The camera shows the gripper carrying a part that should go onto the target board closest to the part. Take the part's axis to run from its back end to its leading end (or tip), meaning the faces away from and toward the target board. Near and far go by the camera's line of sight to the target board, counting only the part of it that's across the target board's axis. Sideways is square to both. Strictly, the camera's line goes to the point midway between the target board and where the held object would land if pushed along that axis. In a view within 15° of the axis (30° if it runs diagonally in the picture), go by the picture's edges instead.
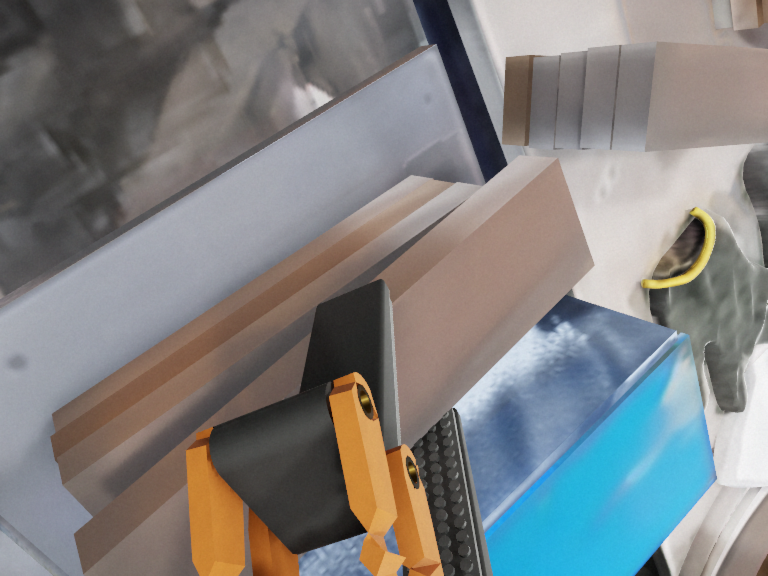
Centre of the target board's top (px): (330, 363)
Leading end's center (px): (363, 368)
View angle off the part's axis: 37.5°
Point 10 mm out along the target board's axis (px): (344, 373)
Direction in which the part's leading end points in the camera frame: [-0.54, -0.22, 0.81]
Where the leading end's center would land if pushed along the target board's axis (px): (326, 342)
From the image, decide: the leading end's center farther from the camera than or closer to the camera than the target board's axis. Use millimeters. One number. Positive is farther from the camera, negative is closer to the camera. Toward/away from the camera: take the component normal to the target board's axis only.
-7
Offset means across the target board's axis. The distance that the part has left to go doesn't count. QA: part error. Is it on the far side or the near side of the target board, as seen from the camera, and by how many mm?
Near side, 7 mm
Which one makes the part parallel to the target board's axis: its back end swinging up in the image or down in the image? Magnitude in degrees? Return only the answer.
1.3° down
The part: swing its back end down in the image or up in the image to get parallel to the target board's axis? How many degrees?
1.3° down
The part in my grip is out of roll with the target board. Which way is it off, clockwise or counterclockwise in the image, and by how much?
Counterclockwise, by 4.5°.
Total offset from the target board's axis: 8 mm
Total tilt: 1.3°
